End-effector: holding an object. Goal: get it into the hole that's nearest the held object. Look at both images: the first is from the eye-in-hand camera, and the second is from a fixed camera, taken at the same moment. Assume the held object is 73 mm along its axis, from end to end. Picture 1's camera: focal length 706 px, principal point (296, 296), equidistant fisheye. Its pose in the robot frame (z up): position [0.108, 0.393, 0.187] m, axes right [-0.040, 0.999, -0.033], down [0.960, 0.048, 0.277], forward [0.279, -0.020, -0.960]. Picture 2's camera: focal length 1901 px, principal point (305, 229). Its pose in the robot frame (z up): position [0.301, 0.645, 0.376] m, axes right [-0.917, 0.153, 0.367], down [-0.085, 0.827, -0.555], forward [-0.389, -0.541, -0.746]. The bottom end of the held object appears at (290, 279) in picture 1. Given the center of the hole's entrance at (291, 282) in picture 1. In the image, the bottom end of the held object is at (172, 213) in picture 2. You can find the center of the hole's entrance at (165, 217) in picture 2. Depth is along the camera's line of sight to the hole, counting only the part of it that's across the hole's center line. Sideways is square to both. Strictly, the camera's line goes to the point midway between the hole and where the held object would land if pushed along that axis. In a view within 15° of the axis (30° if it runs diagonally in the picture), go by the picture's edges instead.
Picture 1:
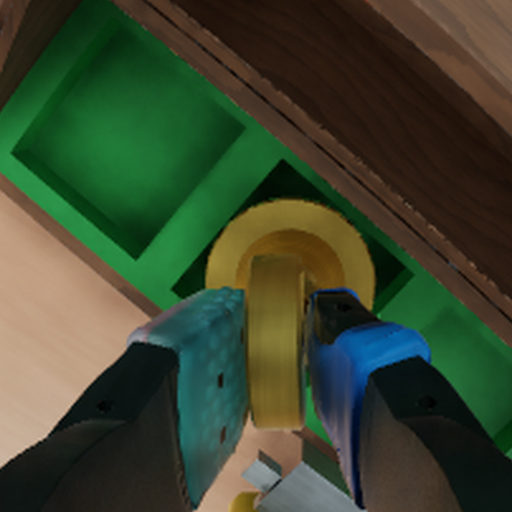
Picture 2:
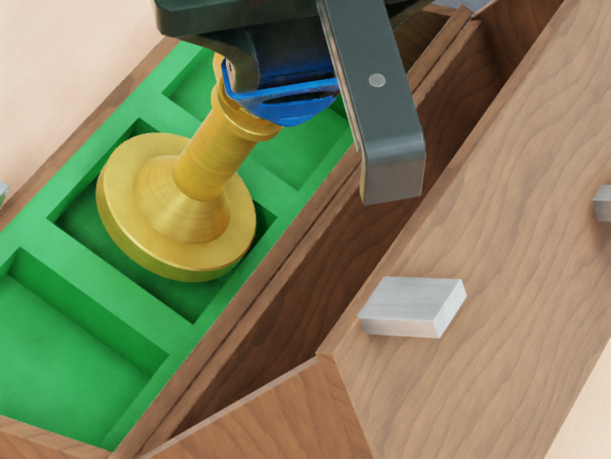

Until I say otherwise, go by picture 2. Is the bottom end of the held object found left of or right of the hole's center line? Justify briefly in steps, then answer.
Leading end at (172, 213), hole at (165, 217)
Gap along the axis ≈ 2.0 mm
Pushed straight in, it lands at (169, 217)
Its miss has a component of 3.9 px right
Scale that way ≈ 4.12 px/mm
Offset = 3.9 / 4.12 = 0.9 mm
=> right

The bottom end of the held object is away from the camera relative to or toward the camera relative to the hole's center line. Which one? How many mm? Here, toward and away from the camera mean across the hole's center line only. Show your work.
Picture 2: leading end at (172, 213), hole at (165, 217)
Picture 1: leading end at (290, 279), hole at (291, 282)
Let g be the gap along the axis, d the offset away from picture 2's camera, and s the offset to the right in picture 2
s ≈ 1.0 mm
In picture 2 it looks 1.8 mm out along the axis: 0.64 g + 0.77 d = 1.8
In picture 1 it looks -0.2 mm across the axis (right is positive): -0.92 d + 0.4 s = -0.2
Solving: g = 2.0 mm, d = 0.7 mm
=> 0.7 mm away

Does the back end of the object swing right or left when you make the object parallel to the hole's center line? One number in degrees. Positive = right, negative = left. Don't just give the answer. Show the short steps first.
Leading end at (172, 213)
30 mm back along its center line: (223, 141)
If it were straight, that would be at (213, 139)
The difference has a component of 10.0 px right
At about 4.34 px/mm, that's 10.0 / 4.34 = 2.3 mm
Its back end leans asin(2.3 / 30) = 4° that way, so its leading end points left
=> -4

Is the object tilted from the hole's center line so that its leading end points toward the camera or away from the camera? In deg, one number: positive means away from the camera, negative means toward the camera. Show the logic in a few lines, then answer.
If it were straight, the object would be seen about 40° from end-on
It's seen about 43° from end-on
Its back end leans 43 - 40 = 3° away from the camera, so its leading end points toward the camera
=> -3
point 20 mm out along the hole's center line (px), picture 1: (287, 305)
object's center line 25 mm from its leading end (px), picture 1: (286, 300)
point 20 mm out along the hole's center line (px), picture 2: (191, 169)
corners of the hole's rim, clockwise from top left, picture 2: (138, 116), (278, 217), (193, 325), (44, 218)
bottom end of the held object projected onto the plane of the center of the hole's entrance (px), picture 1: (291, 277)
